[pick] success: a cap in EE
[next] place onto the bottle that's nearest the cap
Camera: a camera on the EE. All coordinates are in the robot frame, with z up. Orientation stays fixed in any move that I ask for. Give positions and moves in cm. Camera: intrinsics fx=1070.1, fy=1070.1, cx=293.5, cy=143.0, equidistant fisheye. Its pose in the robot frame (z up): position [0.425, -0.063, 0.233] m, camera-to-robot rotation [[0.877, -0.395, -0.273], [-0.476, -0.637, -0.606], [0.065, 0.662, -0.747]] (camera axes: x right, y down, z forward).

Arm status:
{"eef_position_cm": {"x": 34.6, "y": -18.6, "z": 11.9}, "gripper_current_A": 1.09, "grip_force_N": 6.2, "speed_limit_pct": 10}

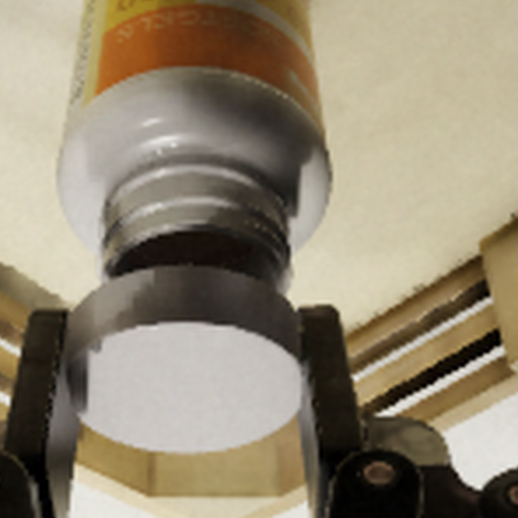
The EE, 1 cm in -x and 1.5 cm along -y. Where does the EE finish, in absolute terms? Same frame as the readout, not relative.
{"x": 33.6, "y": -20.1, "z": 11.9}

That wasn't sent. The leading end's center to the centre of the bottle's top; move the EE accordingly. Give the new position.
{"x": 34.3, "y": -19.4, "z": 10.1}
